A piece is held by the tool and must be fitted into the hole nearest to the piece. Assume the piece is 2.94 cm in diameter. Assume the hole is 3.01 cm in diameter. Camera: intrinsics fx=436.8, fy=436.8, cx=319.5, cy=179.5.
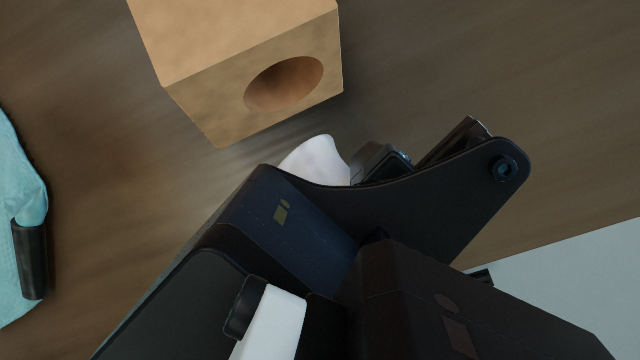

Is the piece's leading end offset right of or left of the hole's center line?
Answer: left

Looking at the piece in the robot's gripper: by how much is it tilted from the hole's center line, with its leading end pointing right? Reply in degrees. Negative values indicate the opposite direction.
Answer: -13.9

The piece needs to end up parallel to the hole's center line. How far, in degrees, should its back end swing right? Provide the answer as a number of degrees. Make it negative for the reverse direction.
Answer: -13.9

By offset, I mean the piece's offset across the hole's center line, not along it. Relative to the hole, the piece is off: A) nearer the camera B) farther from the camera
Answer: B

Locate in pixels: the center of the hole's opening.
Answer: (284, 86)

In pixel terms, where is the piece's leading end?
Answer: (300, 162)

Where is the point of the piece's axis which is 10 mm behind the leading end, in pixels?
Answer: (317, 181)

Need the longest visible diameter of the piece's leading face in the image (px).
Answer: 79 px

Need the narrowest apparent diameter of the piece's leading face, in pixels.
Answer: 26 px

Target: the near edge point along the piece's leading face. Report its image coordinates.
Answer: (293, 149)

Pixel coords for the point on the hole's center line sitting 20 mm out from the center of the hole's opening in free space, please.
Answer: (308, 134)

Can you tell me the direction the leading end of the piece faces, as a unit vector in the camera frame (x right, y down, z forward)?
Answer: [-0.63, -0.72, 0.28]

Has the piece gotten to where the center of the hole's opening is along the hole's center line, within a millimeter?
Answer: no

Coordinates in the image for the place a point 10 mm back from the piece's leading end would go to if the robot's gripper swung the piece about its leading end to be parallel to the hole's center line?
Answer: (312, 185)

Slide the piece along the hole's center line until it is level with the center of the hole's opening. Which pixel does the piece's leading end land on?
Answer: (278, 116)
